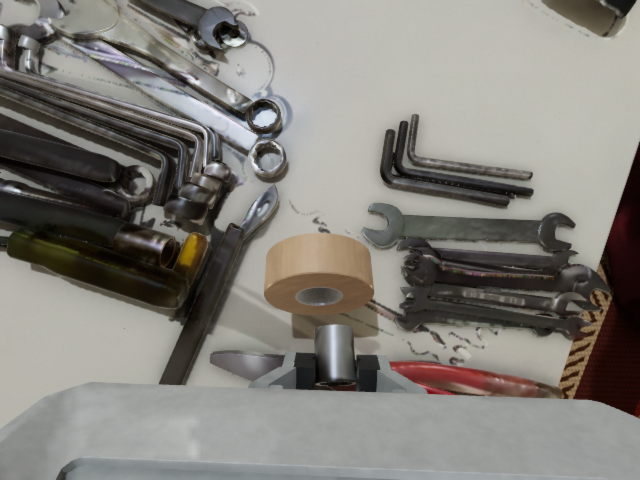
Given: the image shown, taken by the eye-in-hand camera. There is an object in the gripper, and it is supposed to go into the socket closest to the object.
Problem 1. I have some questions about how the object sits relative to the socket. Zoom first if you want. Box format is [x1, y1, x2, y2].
[270, 250, 420, 400]
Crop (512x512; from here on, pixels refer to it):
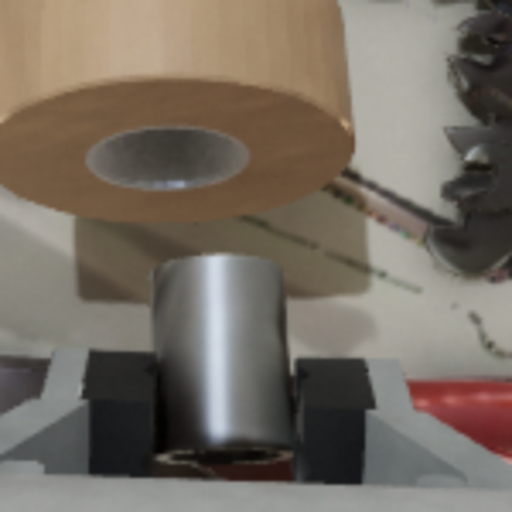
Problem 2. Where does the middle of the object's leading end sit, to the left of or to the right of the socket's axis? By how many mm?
6.9 mm right
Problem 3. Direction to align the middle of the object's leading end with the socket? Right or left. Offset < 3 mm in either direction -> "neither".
Left
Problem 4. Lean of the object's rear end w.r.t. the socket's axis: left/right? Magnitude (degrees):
1° right
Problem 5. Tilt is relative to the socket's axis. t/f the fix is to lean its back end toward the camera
true
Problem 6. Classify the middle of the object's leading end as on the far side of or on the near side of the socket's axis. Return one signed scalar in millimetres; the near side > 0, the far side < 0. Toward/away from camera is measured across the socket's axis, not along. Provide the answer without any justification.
-2.1
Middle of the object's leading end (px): (216,269)
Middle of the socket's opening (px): (167,159)
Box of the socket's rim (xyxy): [92, 128, 243, 188]
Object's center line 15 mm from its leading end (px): (221,373)
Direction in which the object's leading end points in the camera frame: [-0.03, -0.90, 0.43]
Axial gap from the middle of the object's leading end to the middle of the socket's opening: 17.0 mm
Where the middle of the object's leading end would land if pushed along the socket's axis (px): (212,163)
